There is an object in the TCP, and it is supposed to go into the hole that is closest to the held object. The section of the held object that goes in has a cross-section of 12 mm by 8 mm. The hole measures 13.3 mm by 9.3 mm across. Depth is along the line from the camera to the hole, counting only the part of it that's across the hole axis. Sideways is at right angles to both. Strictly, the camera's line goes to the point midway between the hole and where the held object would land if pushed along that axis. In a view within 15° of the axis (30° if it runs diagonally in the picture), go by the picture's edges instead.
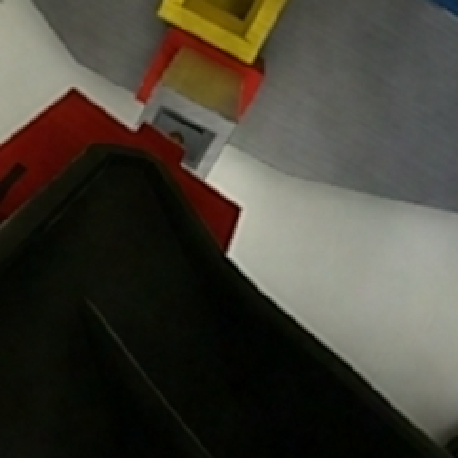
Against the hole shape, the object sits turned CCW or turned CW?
CW
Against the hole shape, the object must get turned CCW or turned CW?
CCW
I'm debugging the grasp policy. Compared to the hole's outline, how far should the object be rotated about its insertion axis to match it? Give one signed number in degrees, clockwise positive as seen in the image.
-6°
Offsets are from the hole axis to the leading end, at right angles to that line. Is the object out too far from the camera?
No
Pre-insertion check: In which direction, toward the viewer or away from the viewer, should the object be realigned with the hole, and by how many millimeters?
Away from the viewer, 2.6 mm
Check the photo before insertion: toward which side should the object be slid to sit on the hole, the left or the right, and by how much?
The right, 3.3 mm
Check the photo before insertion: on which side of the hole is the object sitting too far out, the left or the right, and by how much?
The left, 3.3 mm
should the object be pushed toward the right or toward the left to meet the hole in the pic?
toward the right
